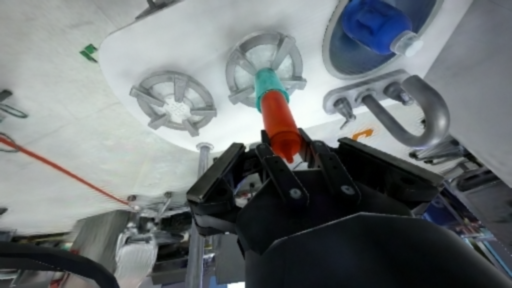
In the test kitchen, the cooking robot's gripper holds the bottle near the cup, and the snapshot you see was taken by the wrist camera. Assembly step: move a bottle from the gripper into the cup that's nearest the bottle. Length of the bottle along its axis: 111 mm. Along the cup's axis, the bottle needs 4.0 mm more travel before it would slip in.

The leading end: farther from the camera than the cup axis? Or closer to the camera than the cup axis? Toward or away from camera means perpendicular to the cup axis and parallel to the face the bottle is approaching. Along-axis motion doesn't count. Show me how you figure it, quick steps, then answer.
Leading end at [272, 102], cup at [272, 103]
Gap along the axis ≈ 4.0 mm
Pushed straight in, it lands at [272, 100]
Its miss has a component of 3.1 px closer to the camera
Scale that way ≈ 0.55 px/mm
Offset = 3.1 / 0.55 = 5.6 mm
Final answer: Closer

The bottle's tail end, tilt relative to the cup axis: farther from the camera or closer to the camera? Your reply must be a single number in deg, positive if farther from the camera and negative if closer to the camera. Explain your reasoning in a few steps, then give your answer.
If it were straight, the bottle would be seen about 40° from end-on
It's seen about 28° from end-on
Its tail end leans 40 - 28 = 12° closer to the camera, so its leading end points farther from the camera
Final answer: -12

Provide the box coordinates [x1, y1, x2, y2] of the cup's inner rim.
[257, 89, 288, 115]

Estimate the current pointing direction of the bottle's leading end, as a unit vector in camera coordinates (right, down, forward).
[-0.05, -0.66, 0.75]
